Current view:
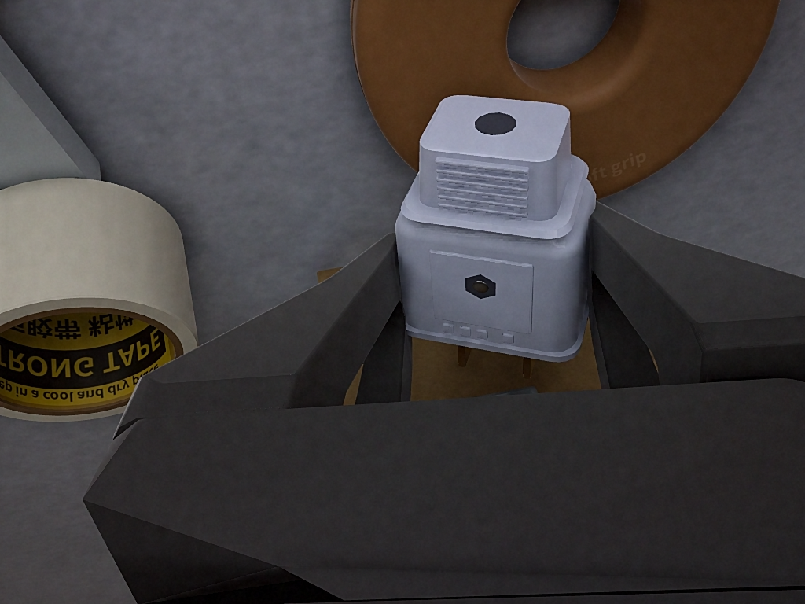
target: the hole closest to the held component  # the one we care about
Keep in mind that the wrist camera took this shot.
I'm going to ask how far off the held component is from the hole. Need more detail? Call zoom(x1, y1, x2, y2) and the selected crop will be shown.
zoom(340, 170, 700, 530)
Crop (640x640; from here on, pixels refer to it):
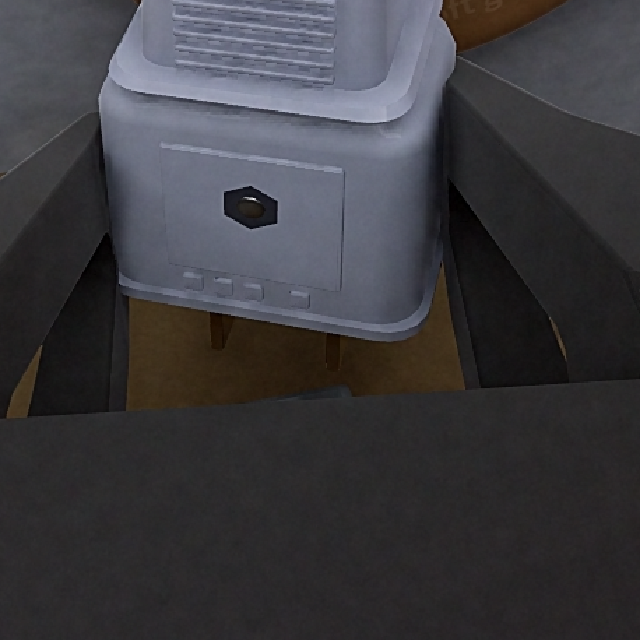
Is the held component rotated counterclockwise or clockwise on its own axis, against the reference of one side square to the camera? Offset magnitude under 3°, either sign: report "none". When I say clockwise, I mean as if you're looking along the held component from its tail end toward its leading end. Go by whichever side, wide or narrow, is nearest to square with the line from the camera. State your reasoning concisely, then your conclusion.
Across its leading end, its midline runs from (217, 330) to (344, 353)
Square to the camera, that would run from (215, 341) to (345, 342)
So it's rolled about 14° clockwise
Final answer: Clockwise
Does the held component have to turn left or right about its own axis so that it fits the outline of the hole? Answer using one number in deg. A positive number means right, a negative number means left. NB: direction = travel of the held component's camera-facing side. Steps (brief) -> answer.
Across its leading end, its midline runs from (217, 330) to (344, 353)
Matched to the hole, that would run from (217, 354) to (342, 329)
So it's rolled about 29° left
Final answer: 29
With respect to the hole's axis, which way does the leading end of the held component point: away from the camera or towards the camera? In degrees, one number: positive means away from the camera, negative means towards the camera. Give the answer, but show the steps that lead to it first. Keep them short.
If it were straight, the held component would be seen about 44° from end-on
It's seen about 42° from end-on
Its tail end leans 44 - 42 = 2° towards the camera, so its leading end points away from the camera
Final answer: 2
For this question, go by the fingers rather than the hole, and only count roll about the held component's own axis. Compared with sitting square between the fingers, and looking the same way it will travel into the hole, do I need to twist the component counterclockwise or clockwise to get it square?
counterclockwise
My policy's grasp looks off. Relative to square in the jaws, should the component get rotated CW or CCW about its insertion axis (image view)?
CCW
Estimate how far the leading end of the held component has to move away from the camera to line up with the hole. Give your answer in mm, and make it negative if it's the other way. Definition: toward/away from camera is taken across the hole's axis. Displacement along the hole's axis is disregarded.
-3.2
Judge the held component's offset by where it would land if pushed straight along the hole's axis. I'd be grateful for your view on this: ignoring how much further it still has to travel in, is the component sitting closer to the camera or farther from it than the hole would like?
farther
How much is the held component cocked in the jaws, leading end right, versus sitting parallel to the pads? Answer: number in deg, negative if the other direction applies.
-4
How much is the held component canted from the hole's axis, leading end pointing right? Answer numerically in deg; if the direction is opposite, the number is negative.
1
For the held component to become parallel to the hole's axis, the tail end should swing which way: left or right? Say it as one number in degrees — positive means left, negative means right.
-1
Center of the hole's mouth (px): (277, 431)
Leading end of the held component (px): (280, 341)
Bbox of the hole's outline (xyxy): [194, 388, 363, 476]
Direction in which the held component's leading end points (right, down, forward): [0.08, 0.72, 0.68]
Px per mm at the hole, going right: 8.7
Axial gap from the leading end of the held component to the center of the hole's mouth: 11.6 mm
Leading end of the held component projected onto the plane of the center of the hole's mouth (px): (279, 410)
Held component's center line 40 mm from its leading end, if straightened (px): (283, 47)
